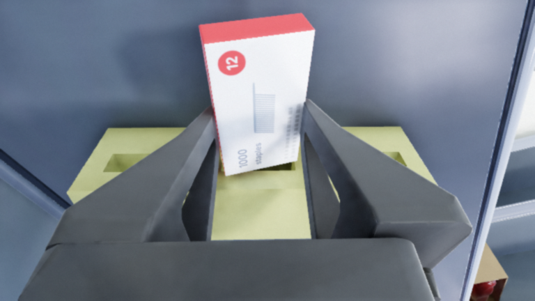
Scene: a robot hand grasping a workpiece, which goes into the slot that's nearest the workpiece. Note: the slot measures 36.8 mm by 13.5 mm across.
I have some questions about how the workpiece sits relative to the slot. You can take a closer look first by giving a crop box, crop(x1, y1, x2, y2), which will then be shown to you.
crop(120, 0, 410, 290)
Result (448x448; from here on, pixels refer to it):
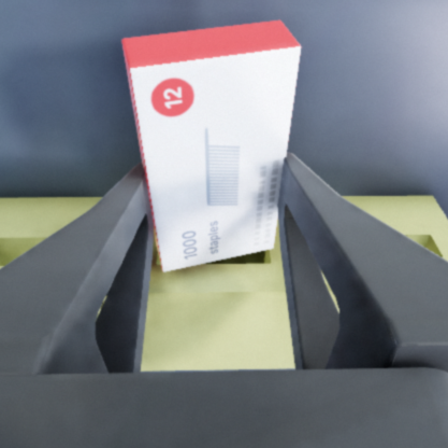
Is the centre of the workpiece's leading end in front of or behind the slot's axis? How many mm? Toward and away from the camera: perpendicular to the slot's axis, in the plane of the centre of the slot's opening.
2 mm in front
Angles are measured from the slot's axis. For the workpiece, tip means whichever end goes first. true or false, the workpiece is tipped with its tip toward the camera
false
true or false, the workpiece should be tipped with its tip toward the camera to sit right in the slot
true
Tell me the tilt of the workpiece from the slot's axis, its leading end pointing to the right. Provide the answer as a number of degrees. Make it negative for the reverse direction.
+0.6
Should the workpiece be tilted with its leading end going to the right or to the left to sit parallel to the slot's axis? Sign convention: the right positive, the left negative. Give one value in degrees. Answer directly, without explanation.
-0.6
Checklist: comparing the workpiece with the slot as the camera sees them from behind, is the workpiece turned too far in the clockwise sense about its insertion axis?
No
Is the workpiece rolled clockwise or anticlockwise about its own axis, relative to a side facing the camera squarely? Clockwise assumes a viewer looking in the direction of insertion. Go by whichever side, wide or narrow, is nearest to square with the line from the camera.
anticlockwise
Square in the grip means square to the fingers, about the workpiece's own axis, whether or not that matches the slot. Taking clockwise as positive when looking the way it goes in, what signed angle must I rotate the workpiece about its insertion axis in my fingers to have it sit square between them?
14.2°
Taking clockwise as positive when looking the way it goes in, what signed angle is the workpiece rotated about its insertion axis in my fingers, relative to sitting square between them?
-14.2°
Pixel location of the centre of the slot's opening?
(213, 249)
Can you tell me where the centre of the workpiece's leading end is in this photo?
(214, 245)
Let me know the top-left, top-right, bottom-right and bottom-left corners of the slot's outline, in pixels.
(159, 236), (267, 235), (271, 263), (156, 264)
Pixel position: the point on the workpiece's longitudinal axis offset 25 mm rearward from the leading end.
(213, 188)
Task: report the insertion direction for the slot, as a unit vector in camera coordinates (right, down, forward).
[-0.02, 0.76, 0.65]
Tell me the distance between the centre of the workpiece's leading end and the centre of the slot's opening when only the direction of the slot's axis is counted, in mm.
4
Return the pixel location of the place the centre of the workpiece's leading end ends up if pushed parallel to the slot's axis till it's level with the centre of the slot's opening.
(214, 253)
